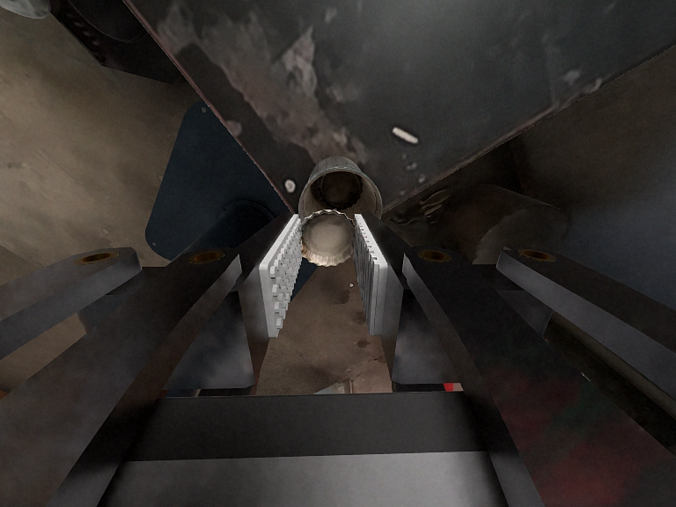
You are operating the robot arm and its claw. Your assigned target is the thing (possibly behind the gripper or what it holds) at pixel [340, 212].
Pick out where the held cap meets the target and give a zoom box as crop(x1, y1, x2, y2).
crop(240, 140, 430, 330)
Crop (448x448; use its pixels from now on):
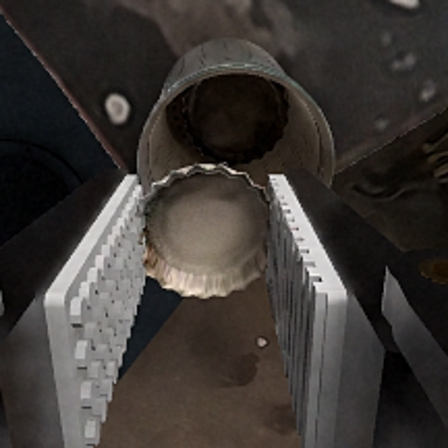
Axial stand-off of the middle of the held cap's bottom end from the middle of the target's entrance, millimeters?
1.3 mm
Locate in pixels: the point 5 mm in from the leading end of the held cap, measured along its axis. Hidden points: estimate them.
x=205, y=235
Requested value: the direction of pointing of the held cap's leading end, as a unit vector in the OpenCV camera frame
[-0.03, -0.57, 0.82]
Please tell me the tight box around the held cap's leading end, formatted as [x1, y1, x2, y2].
[141, 162, 269, 274]
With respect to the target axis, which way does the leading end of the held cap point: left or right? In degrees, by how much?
Right, 1 deg
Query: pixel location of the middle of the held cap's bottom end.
x=206, y=222
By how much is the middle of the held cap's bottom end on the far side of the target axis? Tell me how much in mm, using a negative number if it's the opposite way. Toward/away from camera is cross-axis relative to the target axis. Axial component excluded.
9.8
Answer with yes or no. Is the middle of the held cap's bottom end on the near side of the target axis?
No
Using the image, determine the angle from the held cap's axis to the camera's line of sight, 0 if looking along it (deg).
30 deg
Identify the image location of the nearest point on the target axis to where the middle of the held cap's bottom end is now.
x=237, y=172
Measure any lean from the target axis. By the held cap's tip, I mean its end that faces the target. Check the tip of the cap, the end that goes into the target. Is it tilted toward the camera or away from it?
Toward the camera
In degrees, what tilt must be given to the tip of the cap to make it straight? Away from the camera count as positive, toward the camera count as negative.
+5°
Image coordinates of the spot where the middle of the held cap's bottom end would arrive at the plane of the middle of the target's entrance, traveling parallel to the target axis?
x=206, y=219
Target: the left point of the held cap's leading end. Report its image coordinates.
x=141, y=226
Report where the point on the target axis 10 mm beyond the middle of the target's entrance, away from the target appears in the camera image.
x=239, y=189
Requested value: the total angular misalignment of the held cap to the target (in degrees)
5 deg
